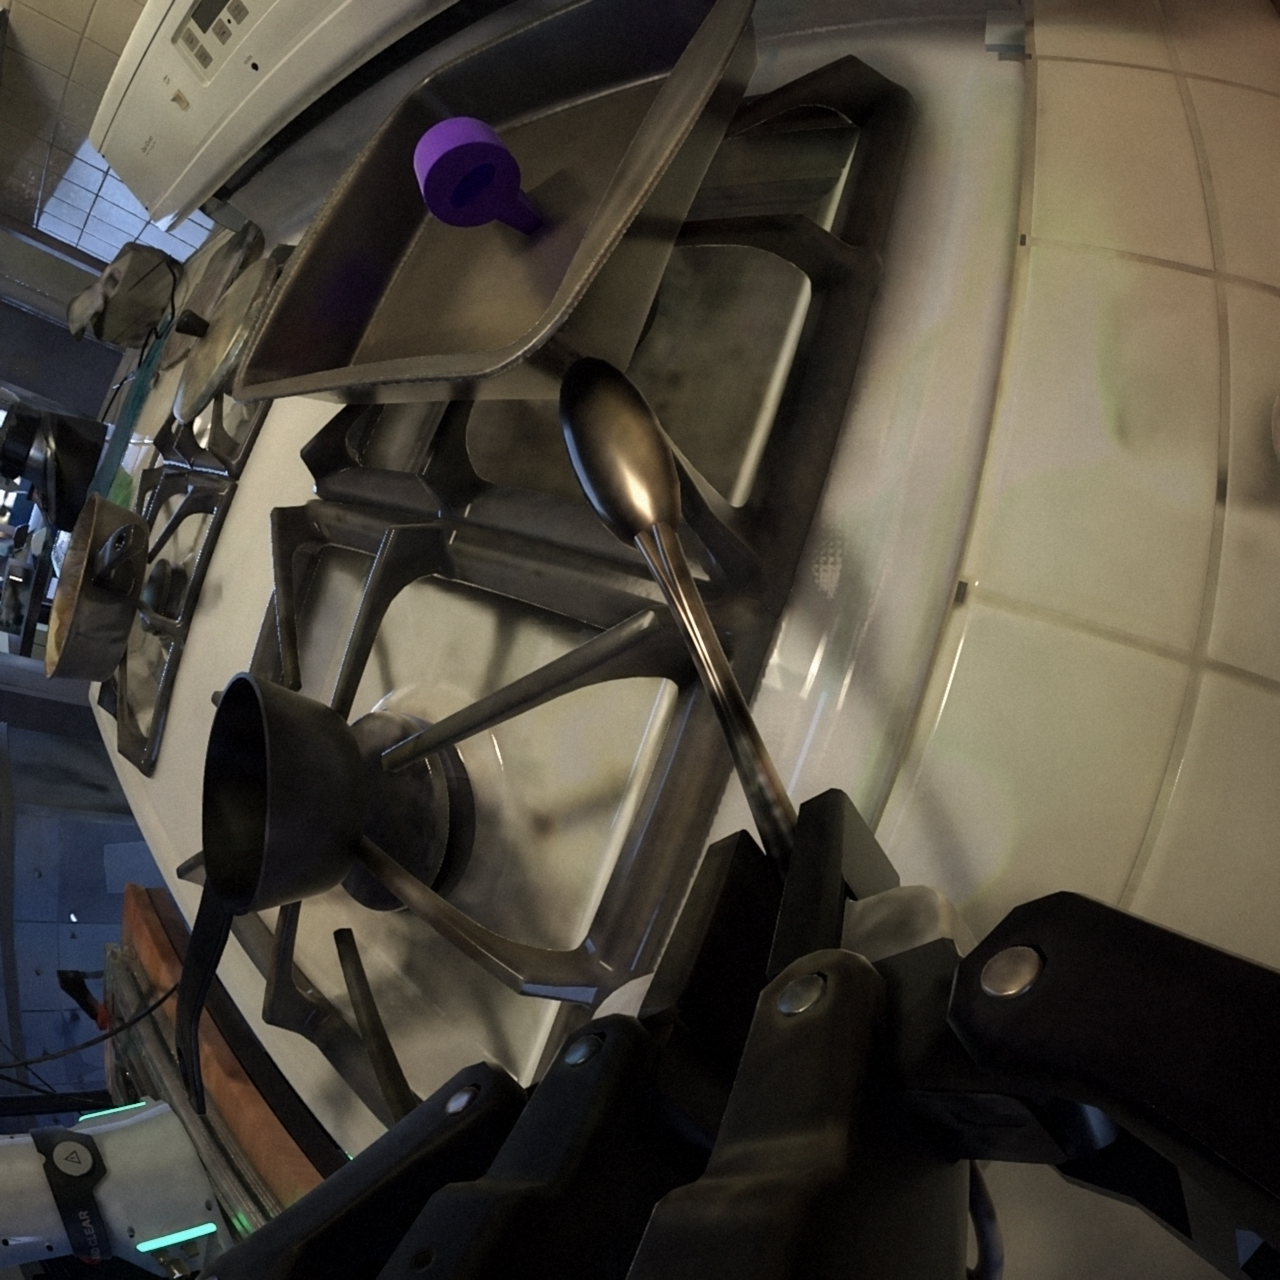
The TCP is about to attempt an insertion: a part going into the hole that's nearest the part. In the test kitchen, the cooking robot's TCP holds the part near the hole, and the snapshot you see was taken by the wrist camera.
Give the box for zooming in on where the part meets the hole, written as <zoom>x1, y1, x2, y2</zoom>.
<zoom>290, 60, 890, 660</zoom>
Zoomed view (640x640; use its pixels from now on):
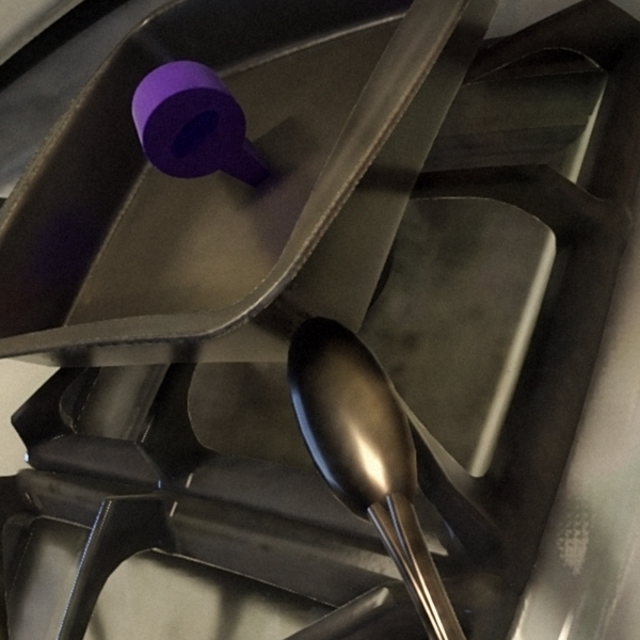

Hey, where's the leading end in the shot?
[303, 323]

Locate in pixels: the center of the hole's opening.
[194, 134]

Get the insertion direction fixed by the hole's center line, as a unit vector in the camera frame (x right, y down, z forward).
[-0.35, -0.84, 0.41]

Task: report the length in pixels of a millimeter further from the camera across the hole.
2.4

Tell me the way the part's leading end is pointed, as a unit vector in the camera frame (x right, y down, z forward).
[-0.35, -0.84, 0.42]

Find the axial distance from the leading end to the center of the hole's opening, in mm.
124

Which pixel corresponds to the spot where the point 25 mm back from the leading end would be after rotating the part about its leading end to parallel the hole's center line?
[338, 395]

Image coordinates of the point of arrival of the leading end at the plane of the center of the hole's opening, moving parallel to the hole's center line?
[203, 130]

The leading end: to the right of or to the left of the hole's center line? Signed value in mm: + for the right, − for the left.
3

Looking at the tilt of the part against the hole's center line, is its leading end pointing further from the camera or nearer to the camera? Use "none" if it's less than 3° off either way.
none
